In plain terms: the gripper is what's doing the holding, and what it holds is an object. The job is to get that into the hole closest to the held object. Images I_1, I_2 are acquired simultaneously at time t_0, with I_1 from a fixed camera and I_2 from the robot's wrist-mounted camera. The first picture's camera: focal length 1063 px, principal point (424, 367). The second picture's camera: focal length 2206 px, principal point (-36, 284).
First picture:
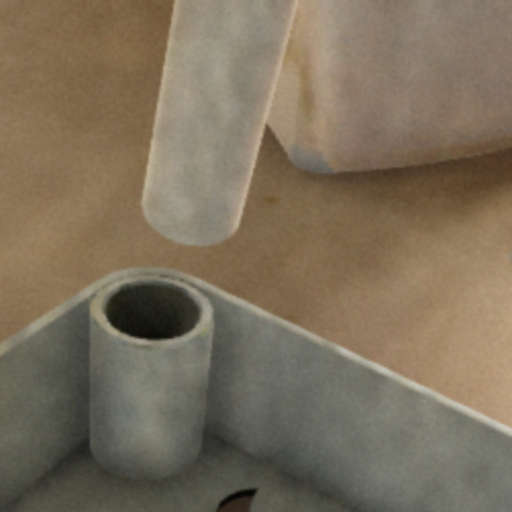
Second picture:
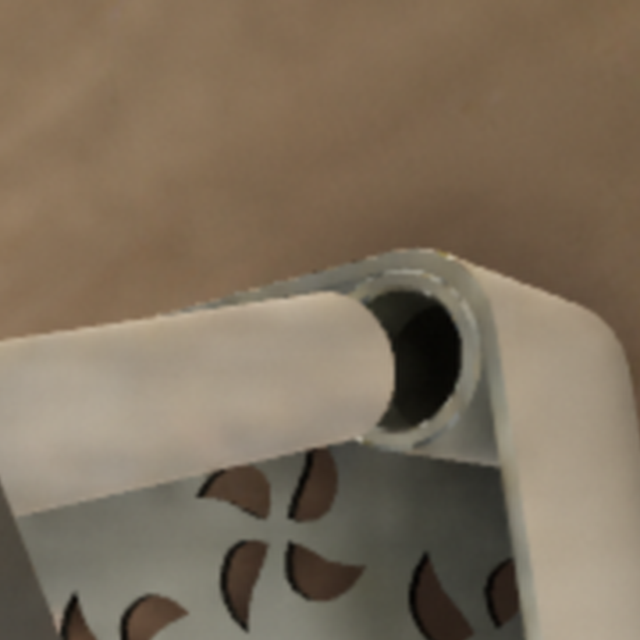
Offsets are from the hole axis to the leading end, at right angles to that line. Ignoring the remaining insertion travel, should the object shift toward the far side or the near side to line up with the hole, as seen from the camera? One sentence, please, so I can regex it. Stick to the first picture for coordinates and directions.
It should shift toward the near side.

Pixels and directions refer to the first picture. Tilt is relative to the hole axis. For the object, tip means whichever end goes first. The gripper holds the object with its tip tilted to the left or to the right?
The tip is tilted to the left.

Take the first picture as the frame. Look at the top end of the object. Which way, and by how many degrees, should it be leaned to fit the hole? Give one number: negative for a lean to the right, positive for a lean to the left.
+5°

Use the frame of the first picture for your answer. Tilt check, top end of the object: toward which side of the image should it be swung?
Left

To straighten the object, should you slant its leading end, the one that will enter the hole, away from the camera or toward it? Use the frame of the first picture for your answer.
toward

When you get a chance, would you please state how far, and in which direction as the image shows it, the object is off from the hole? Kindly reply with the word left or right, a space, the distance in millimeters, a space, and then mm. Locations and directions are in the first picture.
right 4.1 mm

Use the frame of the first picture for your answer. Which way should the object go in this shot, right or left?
It should go left.
